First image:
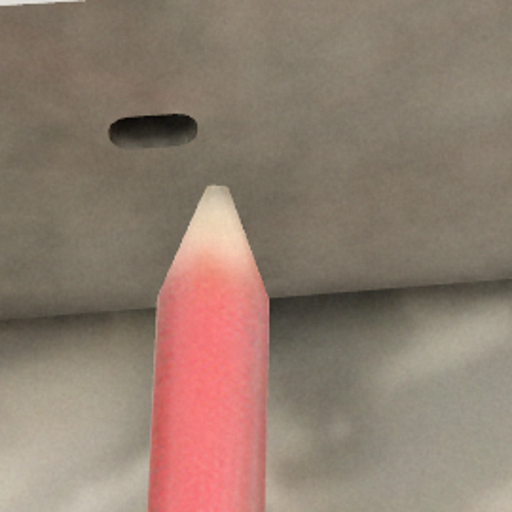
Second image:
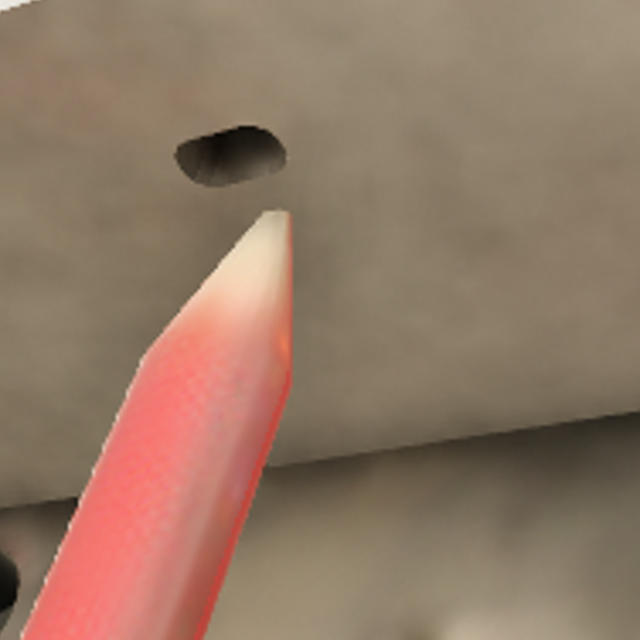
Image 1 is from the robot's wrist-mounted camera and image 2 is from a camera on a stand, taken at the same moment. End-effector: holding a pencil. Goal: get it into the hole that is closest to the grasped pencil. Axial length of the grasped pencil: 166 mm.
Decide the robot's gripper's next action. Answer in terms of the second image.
Swing the pencil's tail end 4 degrees right and 7 degrees to the near side, pivoting on its leading end. Shift the pencil 5 mm left and 4 mm to the far side. Then push it straight in.
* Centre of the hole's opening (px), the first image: (153, 132)
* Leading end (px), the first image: (217, 188)
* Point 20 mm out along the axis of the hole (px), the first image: (167, 275)
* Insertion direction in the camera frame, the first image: [-0.11, -0.93, 0.35]
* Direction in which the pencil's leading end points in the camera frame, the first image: [0.02, -0.95, 0.31]
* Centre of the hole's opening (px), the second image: (230, 157)
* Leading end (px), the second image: (276, 216)
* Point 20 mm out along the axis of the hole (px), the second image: (166, 339)
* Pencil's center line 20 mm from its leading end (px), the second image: (191, 433)
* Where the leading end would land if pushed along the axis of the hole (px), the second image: (299, 144)
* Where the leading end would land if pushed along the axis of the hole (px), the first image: (210, 130)
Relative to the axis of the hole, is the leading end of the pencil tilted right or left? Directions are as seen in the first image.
Right
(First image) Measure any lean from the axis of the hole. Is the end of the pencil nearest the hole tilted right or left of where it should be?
right
